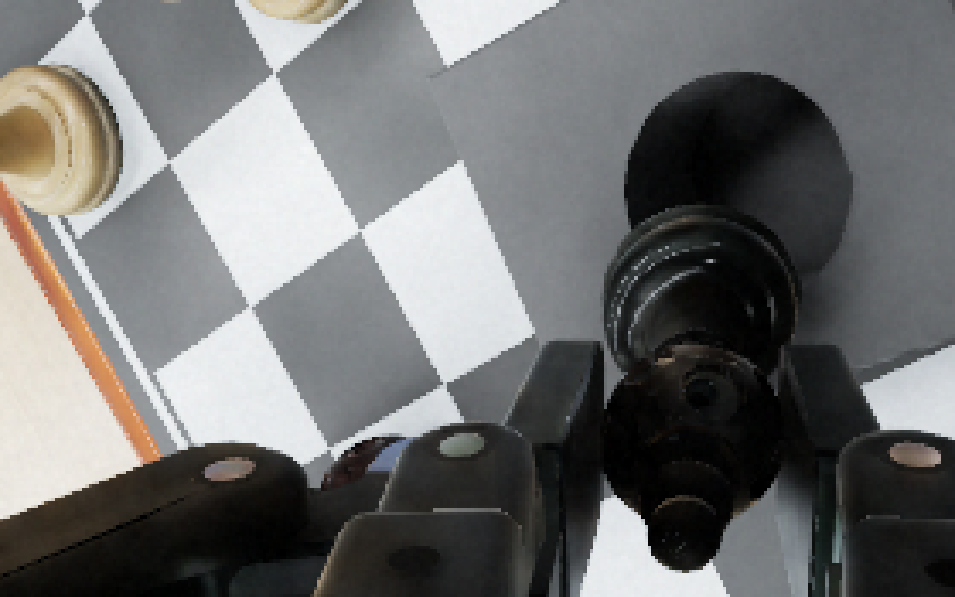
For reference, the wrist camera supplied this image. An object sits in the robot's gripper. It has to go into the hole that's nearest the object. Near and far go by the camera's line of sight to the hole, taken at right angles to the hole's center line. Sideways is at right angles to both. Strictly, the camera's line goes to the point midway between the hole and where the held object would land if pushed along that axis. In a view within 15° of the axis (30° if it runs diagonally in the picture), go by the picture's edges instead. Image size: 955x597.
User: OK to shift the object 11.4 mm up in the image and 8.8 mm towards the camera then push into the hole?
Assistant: No. Tilt the object's tail end 16.7 deg up in the image and 12.5 deg away from the camera, pivoting on its leading end. Then make that move, and slide it straight in.
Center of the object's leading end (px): [700, 298]
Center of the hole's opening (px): [733, 195]
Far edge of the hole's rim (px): [635, 245]
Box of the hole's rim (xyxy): [625, 71, 852, 310]
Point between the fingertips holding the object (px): [691, 417]
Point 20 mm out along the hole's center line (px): [686, 213]
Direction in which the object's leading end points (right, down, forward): [0.11, -0.47, 0.88]
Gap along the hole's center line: 7.3 mm
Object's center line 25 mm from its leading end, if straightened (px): [635, 336]
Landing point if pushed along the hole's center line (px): [715, 288]
